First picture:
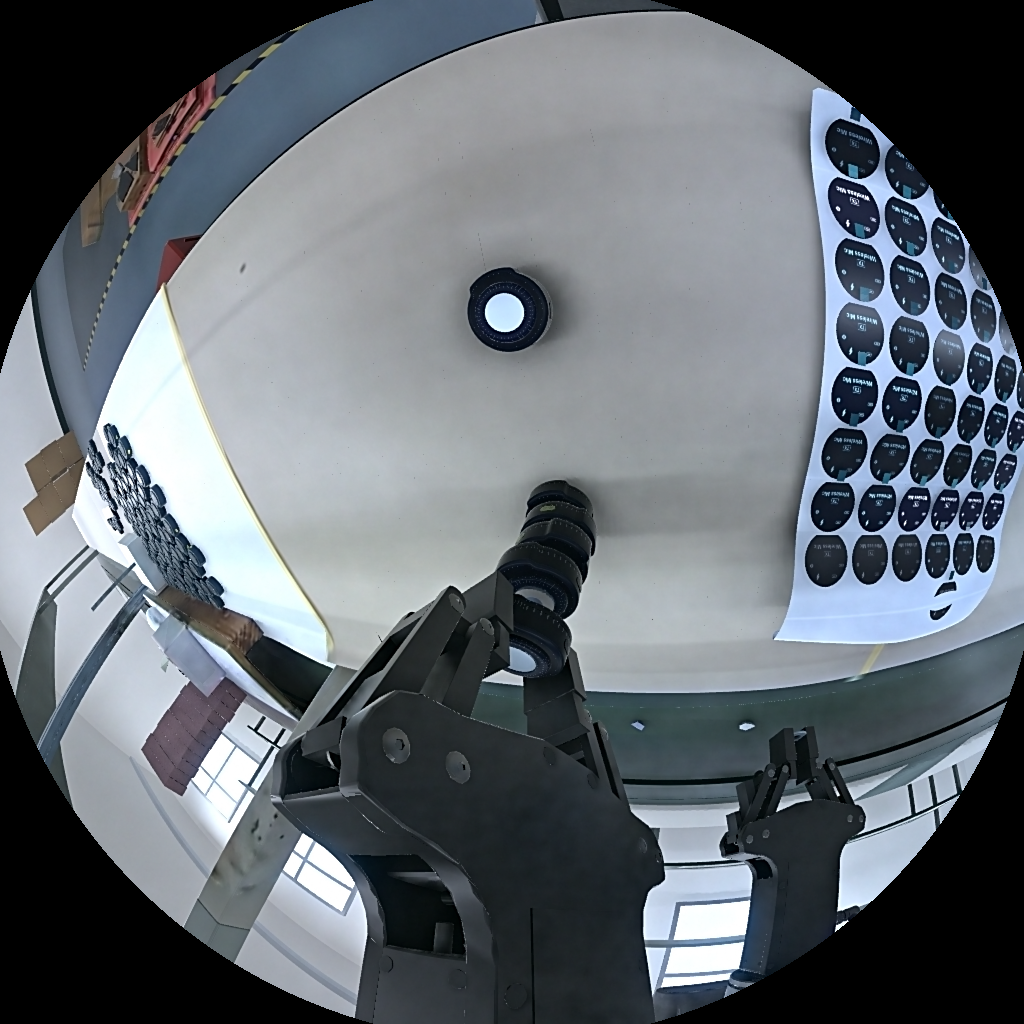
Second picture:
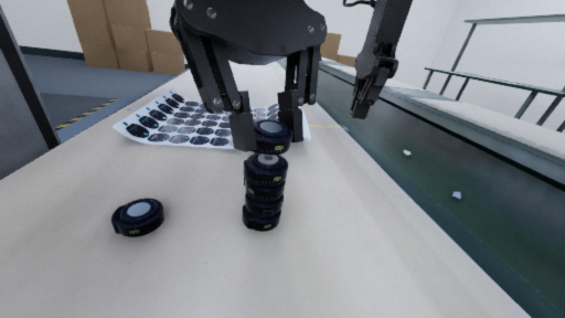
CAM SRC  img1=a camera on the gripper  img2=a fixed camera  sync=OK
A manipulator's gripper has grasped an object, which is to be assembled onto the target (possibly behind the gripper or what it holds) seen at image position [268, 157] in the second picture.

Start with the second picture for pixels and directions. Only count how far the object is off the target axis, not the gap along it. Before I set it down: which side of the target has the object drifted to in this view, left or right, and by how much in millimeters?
Left, 1.7 millimeters
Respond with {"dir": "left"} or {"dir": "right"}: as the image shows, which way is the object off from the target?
{"dir": "left"}
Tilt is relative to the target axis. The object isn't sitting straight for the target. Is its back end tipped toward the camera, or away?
Toward
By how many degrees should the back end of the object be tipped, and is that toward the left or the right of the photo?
2°, toward the left.
